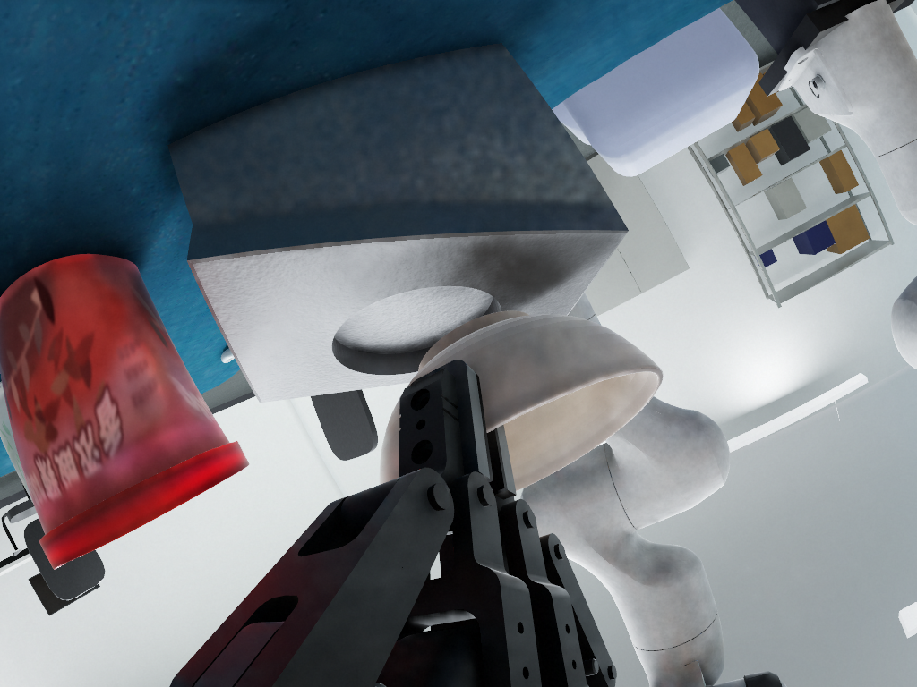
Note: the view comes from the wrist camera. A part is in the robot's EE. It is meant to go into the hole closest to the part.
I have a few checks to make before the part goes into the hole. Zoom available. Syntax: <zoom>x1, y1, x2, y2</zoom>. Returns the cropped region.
<zoom>200, 170, 670, 640</zoom>
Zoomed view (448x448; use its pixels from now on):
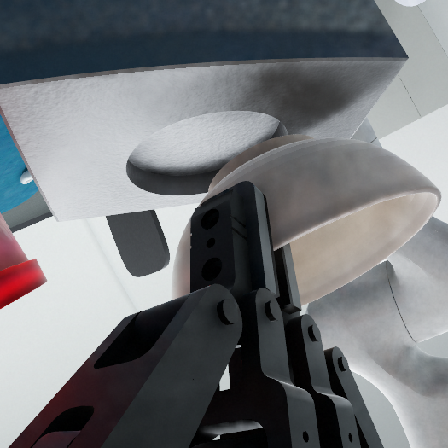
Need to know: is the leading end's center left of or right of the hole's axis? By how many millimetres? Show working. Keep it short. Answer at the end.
Leading end at [265, 174], hole at [208, 159]
Gap along the axis ≈ 17.4 mm
Pushed straight in, it lands at [255, 142]
Its miss has a component of 50.6 px right
Scale that way ≈ 2.07 px/mm
Offset = 50.6 / 2.07 = 24.4 mm
=> right, 24.4 mm
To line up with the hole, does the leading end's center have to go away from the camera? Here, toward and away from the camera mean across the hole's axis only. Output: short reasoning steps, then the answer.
Leading end at [265, 174], hole at [208, 159]
Gap along the axis ≈ 17.4 mm
Pushed straight in, it lands at [255, 142]
Its miss has a component of 4.0 px toward the camera
Scale that way ≈ 0.98 px/mm
Offset = 4.0 / 0.98 = 4.1 mm
=> yes
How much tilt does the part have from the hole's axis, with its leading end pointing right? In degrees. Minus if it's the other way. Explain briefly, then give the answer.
Leading end at [265, 174]
50 mm back along its center line: [314, 269]
If it were straight, that would be at [296, 278]
The difference has a component of 18.7 px right
At about 2.39 px/mm, that's 18.7 / 2.39 = 7.8 mm
Its back end leans asin(7.8 / 50) = 9° that way, so its leading end points left
=> -9
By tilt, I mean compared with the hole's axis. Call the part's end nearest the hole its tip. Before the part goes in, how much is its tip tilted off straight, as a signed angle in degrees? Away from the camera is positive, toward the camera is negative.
+5°
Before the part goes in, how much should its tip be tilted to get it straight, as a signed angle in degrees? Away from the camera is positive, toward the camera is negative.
-5°
